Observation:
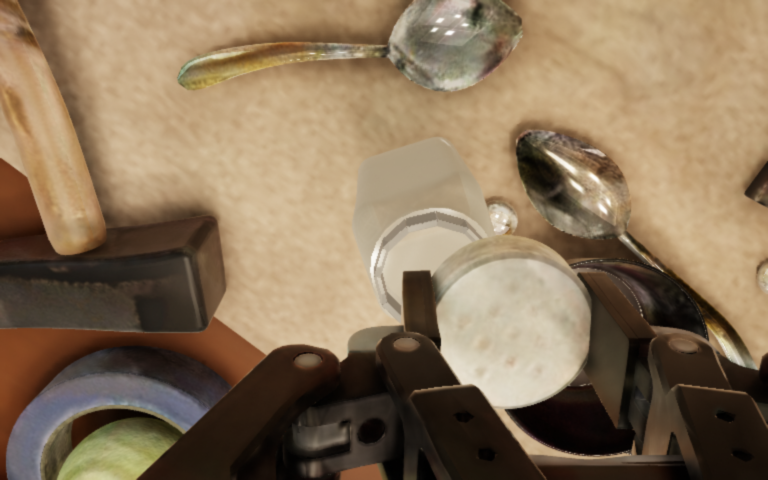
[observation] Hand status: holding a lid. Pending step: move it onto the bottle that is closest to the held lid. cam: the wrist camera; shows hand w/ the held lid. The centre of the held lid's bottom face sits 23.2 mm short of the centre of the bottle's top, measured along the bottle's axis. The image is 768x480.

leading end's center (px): (500,308)
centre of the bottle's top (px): (434,278)
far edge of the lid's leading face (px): (519,376)
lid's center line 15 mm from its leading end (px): (510,334)
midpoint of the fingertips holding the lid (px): (498,307)
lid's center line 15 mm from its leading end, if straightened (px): (510,334)

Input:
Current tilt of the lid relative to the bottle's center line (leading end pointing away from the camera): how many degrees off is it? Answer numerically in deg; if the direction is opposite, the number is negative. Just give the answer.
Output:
0
